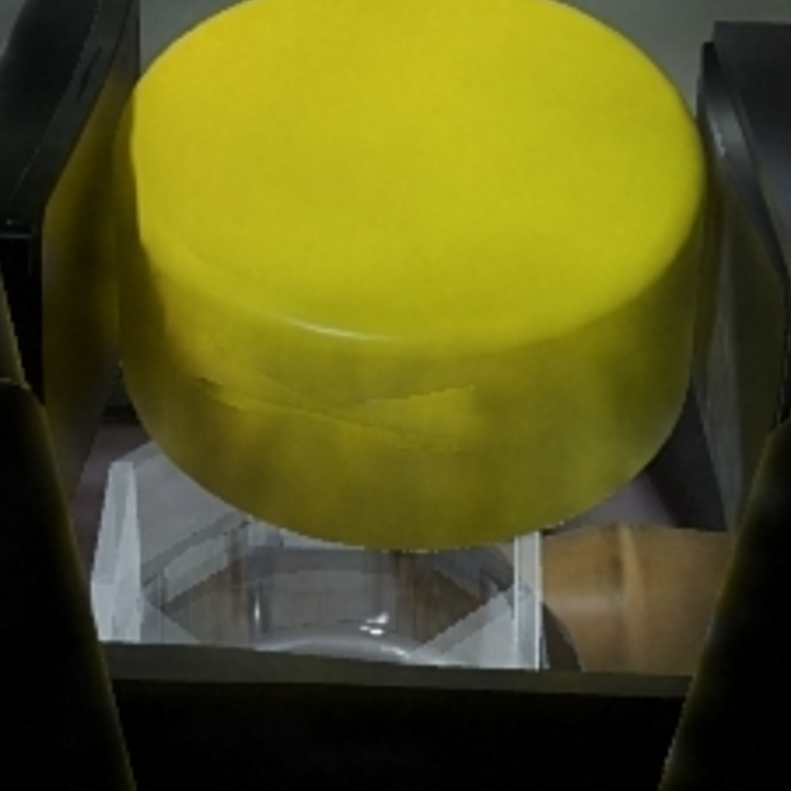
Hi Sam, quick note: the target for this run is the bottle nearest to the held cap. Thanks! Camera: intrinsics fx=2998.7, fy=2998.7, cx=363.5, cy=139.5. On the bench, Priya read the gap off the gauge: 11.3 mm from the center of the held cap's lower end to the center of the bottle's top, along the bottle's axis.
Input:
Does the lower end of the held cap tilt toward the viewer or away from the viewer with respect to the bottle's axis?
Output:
Away

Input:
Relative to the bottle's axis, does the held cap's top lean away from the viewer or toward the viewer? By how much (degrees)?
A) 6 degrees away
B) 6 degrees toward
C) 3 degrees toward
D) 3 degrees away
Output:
B

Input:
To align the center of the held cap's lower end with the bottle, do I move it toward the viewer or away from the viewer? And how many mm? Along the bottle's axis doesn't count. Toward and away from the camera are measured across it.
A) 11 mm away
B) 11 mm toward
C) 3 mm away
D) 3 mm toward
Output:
D

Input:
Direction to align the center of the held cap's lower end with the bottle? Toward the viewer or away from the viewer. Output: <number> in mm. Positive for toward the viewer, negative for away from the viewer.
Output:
3

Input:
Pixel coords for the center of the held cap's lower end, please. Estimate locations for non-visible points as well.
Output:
(405, 345)

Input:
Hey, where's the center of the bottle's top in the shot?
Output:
(319, 522)

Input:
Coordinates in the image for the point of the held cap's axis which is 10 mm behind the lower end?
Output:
(408, 219)

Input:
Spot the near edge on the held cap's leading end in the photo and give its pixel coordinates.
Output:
(408, 556)

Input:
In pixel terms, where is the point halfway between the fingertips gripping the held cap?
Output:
(413, 144)

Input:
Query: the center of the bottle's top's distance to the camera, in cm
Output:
18.6 cm

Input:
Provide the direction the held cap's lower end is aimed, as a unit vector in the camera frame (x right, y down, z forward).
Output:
[-0.01, 0.78, 0.63]

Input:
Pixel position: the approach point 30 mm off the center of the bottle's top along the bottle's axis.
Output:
(314, 112)

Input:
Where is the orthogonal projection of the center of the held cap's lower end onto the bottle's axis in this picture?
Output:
(317, 377)

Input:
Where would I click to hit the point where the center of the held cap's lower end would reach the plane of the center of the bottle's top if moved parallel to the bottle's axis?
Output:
(403, 489)
